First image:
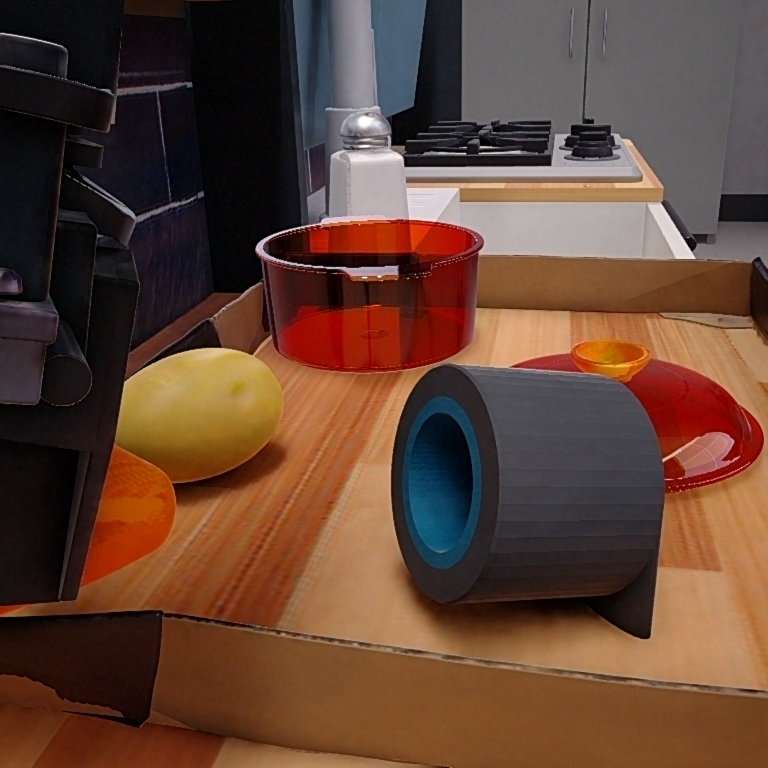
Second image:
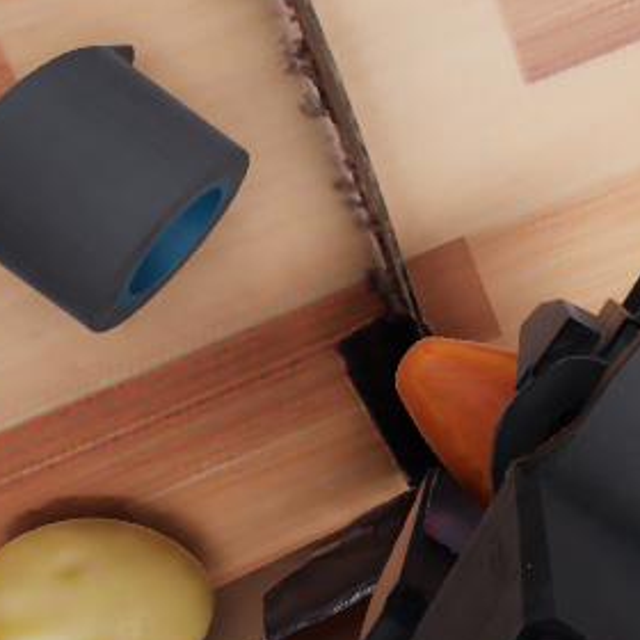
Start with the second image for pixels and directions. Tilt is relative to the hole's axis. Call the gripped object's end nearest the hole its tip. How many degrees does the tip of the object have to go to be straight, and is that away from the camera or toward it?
3°, toward the camera

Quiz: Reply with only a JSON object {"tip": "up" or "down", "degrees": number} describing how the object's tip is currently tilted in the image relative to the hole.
{"tip": "down", "degrees": 3}

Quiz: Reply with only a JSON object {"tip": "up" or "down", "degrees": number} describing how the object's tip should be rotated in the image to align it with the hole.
{"tip": "up", "degrees": 3}

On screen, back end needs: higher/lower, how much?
Lower, 3°

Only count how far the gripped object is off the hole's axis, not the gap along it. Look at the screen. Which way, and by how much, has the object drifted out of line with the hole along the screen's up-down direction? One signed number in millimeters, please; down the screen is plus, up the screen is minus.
-8.0 mm
